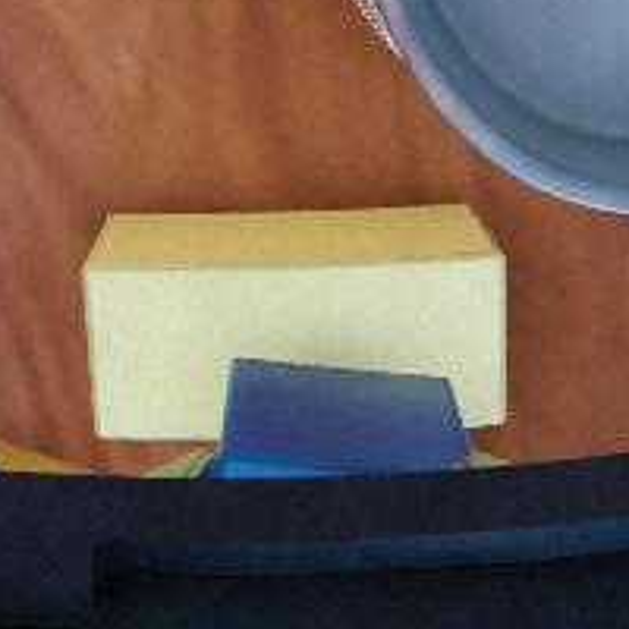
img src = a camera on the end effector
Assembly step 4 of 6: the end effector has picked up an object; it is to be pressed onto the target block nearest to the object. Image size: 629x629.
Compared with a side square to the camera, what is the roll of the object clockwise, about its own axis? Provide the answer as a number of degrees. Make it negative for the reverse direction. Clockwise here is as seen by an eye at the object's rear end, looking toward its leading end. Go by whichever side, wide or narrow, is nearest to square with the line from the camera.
9.4
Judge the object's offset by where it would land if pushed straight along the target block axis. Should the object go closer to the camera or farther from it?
Closer
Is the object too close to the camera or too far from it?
Too far
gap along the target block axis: 14.5 mm
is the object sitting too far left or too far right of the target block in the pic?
too far right
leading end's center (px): (328, 460)
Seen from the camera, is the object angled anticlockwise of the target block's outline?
No
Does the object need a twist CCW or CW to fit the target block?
It needs a 9.0° twist CCW.
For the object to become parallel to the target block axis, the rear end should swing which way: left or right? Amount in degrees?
right, 1.3°
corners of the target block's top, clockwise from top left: (80, 263), (506, 250), (507, 426), (94, 440)
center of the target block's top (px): (297, 353)
